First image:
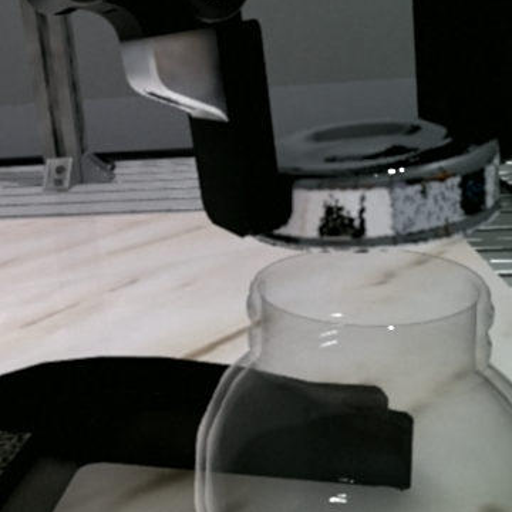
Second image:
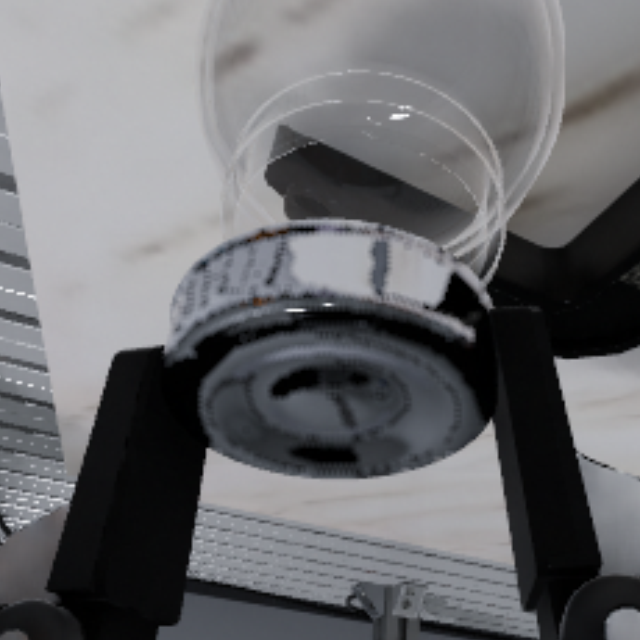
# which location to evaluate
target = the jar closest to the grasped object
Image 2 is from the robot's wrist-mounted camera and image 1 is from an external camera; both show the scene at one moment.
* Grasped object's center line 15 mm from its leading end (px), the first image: x=359, y=138
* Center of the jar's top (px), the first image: x=364, y=281
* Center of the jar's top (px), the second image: x=359, y=253
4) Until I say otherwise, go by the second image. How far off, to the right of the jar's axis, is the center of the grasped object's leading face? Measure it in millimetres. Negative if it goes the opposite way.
-2.2
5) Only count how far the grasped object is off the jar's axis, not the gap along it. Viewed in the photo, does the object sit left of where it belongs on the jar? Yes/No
Yes
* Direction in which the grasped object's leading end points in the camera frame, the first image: [0.15, 0.93, 0.33]
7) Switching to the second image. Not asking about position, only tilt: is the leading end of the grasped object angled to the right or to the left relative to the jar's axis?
Left
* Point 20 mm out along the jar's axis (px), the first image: x=365, y=186
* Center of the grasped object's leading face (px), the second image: x=334, y=340
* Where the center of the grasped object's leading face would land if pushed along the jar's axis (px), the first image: x=362, y=269
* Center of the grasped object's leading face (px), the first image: x=362, y=208
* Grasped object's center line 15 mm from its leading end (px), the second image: x=331, y=418
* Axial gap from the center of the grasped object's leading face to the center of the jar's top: 13.6 mm
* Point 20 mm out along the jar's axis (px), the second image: x=347, y=348
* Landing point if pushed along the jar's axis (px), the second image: x=342, y=279
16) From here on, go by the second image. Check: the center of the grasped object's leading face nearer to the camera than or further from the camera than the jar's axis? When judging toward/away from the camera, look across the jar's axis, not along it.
Further
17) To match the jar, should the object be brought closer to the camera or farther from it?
Closer
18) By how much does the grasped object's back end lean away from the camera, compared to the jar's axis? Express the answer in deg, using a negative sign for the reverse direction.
-1
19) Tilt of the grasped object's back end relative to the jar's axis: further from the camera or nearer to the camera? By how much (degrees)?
Nearer, 1 degree
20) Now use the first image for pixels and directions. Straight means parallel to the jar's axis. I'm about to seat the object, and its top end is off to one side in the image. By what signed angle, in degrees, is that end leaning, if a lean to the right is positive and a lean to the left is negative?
-3°
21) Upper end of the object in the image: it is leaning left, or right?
left
